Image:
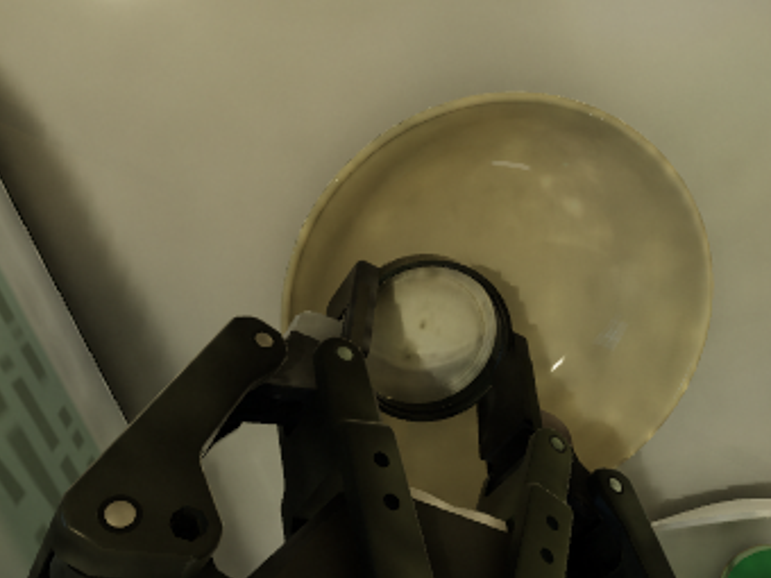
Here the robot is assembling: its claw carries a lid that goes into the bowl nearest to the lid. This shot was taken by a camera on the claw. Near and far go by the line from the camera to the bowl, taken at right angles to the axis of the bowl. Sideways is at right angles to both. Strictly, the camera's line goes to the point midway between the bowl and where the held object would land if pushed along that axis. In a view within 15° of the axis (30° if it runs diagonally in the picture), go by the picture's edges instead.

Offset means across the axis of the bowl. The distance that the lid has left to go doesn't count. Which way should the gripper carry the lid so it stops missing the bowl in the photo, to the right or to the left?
It should carry it to the right.
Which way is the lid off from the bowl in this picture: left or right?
left
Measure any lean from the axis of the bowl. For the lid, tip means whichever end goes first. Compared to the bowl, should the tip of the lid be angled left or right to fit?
Right.
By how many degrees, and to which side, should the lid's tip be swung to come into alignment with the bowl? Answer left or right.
5.2 degrees, right
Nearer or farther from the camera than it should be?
nearer
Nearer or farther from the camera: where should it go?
farther
